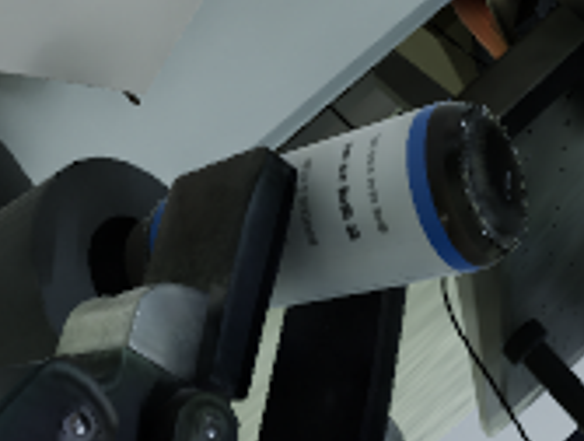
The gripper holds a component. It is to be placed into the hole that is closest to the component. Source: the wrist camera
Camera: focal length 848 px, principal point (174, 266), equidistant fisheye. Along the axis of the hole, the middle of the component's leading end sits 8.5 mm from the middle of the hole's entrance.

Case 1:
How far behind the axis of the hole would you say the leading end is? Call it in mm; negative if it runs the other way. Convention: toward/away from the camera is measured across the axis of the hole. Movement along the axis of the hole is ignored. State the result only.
-1.9
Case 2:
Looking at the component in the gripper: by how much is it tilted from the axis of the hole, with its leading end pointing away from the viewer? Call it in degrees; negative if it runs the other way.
8
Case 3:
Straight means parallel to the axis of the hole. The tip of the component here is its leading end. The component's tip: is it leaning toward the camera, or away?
away
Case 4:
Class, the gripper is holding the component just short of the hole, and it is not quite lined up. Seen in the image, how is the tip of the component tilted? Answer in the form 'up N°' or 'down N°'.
up 7°
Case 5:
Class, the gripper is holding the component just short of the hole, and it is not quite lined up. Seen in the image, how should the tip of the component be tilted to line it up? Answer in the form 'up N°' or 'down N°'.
down 7°
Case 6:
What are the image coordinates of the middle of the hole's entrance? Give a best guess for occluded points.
(138, 275)
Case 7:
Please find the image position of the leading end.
(161, 263)
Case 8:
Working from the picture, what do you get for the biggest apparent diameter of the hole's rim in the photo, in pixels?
128 px
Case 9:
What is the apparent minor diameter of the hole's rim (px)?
86 px
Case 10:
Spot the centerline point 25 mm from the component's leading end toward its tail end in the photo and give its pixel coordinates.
(257, 238)
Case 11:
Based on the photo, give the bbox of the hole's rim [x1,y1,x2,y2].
[88, 215, 183, 336]
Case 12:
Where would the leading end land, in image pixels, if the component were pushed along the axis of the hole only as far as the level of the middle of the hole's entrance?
(132, 277)
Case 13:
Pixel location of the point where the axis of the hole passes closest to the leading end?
(167, 261)
